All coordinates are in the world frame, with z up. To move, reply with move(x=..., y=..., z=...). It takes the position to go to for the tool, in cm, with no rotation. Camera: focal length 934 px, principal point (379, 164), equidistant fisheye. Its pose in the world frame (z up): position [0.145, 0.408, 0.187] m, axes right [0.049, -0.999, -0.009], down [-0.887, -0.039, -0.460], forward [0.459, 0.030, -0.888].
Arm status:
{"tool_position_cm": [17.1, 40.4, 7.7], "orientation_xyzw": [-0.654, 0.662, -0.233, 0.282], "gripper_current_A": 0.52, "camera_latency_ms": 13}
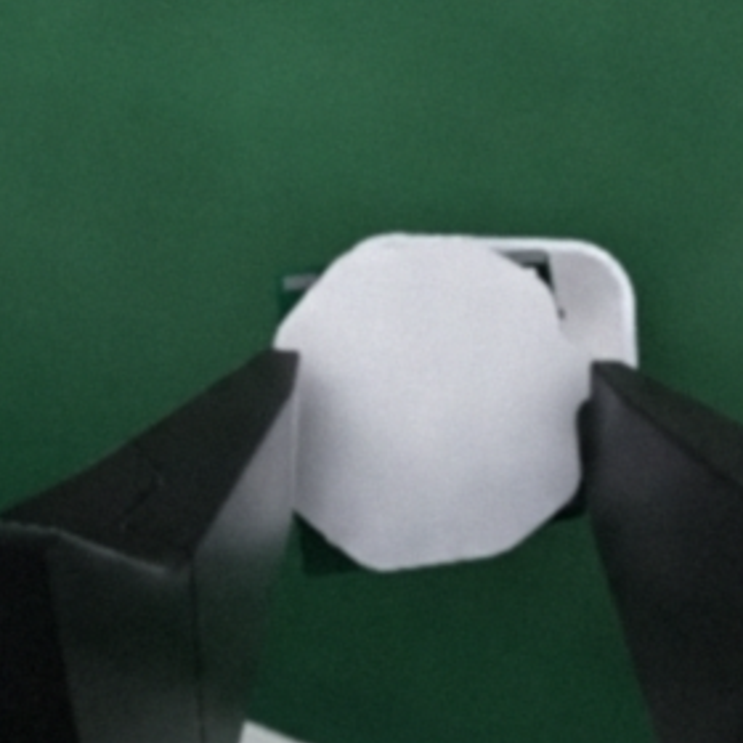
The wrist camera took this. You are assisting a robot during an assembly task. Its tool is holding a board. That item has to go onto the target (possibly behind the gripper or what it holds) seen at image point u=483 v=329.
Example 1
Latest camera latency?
13 ms

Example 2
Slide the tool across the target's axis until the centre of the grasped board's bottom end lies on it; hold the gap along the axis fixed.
move(x=18.4, y=39.7, z=7.7)

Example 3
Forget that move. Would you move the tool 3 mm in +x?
move(x=17.4, y=40.4, z=7.7)
